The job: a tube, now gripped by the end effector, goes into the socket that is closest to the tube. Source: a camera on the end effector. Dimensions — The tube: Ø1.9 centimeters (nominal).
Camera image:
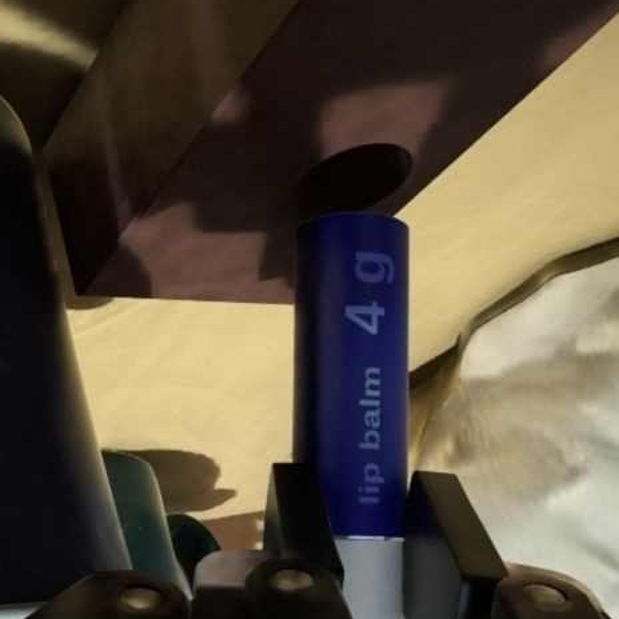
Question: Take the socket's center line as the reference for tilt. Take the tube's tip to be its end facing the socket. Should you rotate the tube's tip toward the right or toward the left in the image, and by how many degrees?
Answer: Toward the left, 17°
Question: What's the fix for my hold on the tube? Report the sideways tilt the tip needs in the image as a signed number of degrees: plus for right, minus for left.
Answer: -17°
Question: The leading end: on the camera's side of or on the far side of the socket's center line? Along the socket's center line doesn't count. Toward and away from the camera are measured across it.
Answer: far side
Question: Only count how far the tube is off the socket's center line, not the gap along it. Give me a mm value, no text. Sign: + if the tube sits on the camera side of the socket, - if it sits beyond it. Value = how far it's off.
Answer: -6.0
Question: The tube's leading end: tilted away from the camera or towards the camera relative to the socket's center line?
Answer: towards
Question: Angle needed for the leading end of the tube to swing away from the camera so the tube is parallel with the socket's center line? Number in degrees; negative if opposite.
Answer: +7
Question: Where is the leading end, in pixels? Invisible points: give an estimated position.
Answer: [351, 229]
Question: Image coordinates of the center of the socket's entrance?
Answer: [352, 181]
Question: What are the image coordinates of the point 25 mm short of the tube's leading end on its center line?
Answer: [350, 376]
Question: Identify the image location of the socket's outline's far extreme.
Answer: [361, 209]
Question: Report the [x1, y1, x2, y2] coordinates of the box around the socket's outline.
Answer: [293, 143, 413, 216]
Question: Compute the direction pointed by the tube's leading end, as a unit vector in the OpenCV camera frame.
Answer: [0.02, -1.00, 0.07]
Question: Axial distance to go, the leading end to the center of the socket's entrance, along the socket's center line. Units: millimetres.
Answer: 5.0 mm
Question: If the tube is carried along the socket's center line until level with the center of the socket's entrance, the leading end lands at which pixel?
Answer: [343, 204]
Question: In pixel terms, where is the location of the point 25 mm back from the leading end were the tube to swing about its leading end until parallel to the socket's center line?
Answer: [393, 363]
